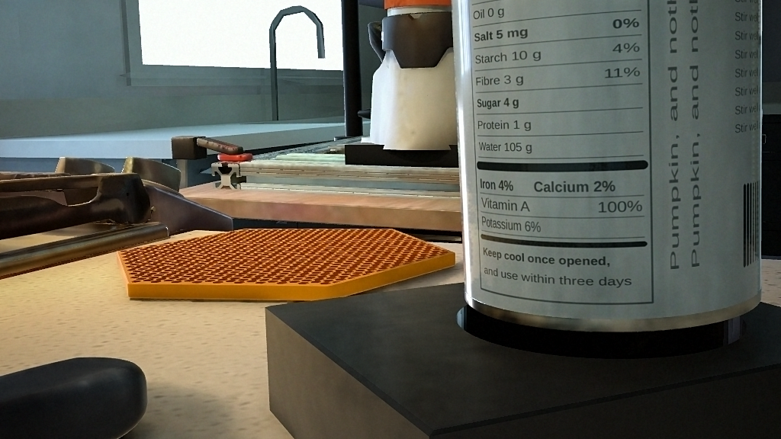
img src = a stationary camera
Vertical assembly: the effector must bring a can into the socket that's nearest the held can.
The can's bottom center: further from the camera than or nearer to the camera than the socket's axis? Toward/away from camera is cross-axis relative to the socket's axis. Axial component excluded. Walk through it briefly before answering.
Bottom at [607, 293], socket at [596, 317]
Gap along the axis ≈ 7.6 mm
Pushed straight in, it lands at [606, 322]
Its miss has a component of 4.7 px nearer to the camera
Scale that way ≈ 0.96 px/mm
Offset = 4.7 / 0.96 = 4.9 mm
=> Nearer
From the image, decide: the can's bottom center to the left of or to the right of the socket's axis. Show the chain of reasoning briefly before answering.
Bottom at [607, 293], socket at [596, 317]
Gap along the axis ≈ 7.6 mm
Pushed straight in, it lands at [606, 322]
Its miss has a component of 10.8 px to the right
Scale that way ≈ 3.91 px/mm
Offset = 10.8 / 3.91 = 2.8 mm
=> Right
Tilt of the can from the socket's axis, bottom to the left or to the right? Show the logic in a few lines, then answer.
Bottom at [607, 293]
50 mm back along its center line: [603, 99]
If it were straight, that would be at [608, 98]
The difference has a component of 5.8 px to the left
At about 4.11 px/mm, that's 5.8 / 4.11 = 1.4 mm
Its upper end leans asin(1.4 / 50) = 2° that way, so its bottom points to the right
=> Right
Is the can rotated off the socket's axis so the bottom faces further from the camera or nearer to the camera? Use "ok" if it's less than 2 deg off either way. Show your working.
If it were straight, the can would be seen about 77° from end-on
It's seen about 76° from end-on
Its upper end leans 77 - 76 = 1° nearer to the camera, so its bottom points further from the camera
=> ok
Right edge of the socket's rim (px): [745, 322]
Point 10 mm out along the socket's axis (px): [596, 280]
